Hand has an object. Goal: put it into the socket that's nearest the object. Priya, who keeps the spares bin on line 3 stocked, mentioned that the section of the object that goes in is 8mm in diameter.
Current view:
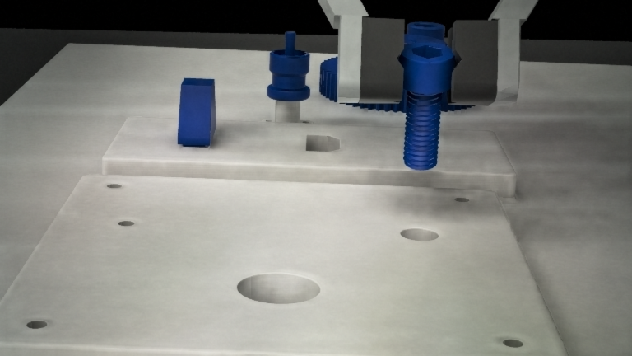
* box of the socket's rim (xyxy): [400, 228, 438, 240]
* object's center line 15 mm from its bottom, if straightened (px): (424, 100)
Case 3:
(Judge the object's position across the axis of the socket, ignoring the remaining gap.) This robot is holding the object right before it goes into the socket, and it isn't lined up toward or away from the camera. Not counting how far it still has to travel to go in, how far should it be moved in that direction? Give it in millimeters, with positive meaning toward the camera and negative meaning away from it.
+5 mm
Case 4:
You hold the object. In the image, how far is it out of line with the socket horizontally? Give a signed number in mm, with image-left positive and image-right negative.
+1 mm
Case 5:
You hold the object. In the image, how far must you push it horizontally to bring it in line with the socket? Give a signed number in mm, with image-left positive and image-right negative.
-1 mm
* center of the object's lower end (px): (420, 162)
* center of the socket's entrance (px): (419, 234)
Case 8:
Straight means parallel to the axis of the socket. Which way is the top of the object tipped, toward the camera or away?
toward
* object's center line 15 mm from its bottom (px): (423, 104)
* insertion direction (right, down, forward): [-0.04, 0.96, 0.28]
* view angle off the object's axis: 63.1°
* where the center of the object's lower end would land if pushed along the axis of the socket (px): (415, 227)
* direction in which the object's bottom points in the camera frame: [-0.02, 0.88, 0.47]
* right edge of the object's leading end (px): (437, 163)
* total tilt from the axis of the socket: 11.3°
